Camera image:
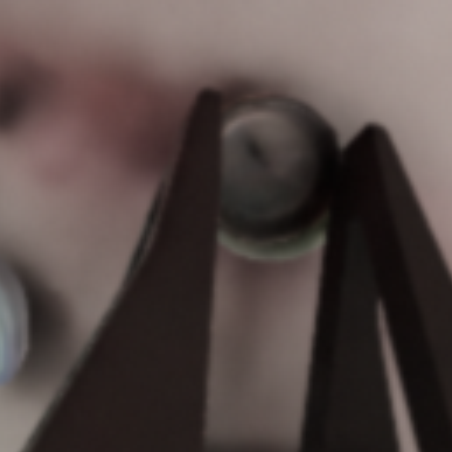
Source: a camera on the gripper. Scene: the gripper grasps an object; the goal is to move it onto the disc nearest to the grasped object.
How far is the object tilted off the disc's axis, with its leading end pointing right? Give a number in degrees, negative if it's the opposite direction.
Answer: -5
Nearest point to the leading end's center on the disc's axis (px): [277, 188]
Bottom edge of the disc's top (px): [275, 261]
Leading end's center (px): [265, 167]

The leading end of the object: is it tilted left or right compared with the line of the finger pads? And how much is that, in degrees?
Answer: Can't tell exactly from this view: somewhere between 11° left and 38° right. I'd look again from closer, or from another side.
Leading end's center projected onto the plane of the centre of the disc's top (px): [263, 163]

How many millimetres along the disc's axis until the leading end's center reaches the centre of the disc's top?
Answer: Hard to tell when looking along the axis: probably 1 to 17 mm. A look from the side would settle it.

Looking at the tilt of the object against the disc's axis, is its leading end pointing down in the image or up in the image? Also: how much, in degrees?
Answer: 4° up

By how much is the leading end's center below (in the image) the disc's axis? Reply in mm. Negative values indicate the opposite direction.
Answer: -4.0
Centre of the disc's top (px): [274, 184]
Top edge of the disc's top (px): [274, 104]
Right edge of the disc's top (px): [355, 182]
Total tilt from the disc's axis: 7°
